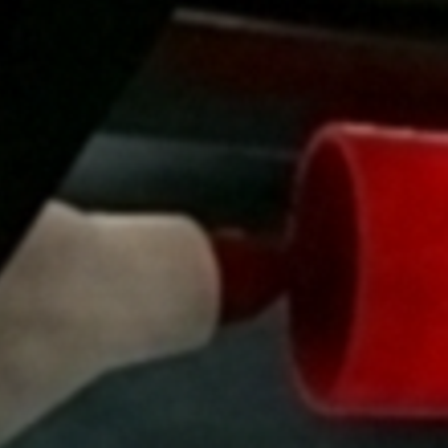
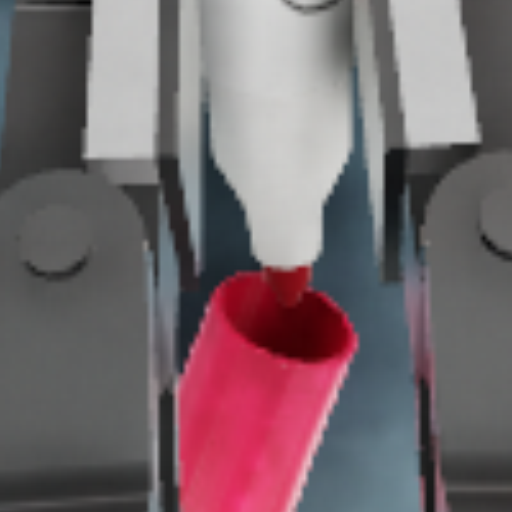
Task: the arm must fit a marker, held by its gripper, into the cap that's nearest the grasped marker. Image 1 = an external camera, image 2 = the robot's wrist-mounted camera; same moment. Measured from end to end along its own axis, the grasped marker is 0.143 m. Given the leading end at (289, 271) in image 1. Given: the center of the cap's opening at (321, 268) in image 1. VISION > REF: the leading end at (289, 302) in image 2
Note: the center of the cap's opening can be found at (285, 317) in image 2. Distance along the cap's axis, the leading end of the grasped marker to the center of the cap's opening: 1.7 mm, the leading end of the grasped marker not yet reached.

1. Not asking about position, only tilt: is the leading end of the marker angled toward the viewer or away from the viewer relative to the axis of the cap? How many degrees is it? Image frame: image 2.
6° away

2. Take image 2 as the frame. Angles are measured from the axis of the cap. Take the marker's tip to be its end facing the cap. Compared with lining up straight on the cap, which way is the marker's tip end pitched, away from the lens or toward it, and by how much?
Away from the lens, 6°

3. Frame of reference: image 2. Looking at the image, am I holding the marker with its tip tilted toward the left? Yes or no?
No

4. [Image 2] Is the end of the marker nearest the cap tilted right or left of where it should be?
right
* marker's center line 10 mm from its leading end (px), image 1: (110, 291)
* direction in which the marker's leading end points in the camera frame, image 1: [0.75, -0.15, 0.64]
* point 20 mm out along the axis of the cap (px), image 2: (352, 144)
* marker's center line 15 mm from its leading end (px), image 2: (282, 167)
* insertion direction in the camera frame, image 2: [-0.29, 0.89, 0.36]
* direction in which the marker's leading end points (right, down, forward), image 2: [0.06, 0.92, 0.38]
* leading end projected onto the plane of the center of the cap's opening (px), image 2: (283, 315)
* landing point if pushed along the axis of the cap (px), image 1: (321, 273)

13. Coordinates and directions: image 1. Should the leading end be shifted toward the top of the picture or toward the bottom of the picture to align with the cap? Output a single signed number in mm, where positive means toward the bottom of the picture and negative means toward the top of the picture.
-0.3
